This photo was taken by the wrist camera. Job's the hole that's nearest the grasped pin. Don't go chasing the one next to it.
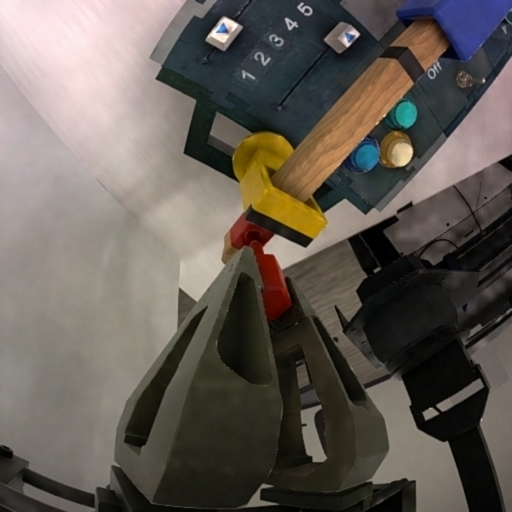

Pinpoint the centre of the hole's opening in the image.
(254, 239)
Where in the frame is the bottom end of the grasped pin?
(254, 242)
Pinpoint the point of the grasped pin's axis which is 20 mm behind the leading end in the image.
(258, 266)
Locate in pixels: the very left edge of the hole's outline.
(243, 241)
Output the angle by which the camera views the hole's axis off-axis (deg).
39
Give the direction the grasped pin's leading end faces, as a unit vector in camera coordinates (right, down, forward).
[-0.10, -0.55, 0.83]
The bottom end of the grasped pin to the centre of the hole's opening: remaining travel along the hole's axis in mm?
6.3 mm
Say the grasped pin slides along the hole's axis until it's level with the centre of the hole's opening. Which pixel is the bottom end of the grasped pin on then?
(253, 235)
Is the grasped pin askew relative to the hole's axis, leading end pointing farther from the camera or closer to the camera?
Farther
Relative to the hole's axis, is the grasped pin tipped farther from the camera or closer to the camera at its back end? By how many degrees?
8° closer
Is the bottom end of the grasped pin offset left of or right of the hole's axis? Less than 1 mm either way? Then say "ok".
ok
